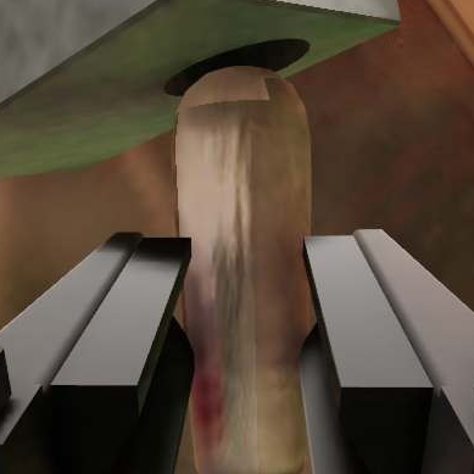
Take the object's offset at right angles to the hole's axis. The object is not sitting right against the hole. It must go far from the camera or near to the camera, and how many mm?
Far from the camera, by 3.2 mm.
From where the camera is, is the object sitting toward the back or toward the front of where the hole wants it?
front
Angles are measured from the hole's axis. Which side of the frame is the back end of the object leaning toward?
Left
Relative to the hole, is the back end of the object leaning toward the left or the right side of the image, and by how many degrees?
Toward the left side, 12 degrees
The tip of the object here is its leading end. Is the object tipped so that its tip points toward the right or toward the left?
Its tip points toward the right.
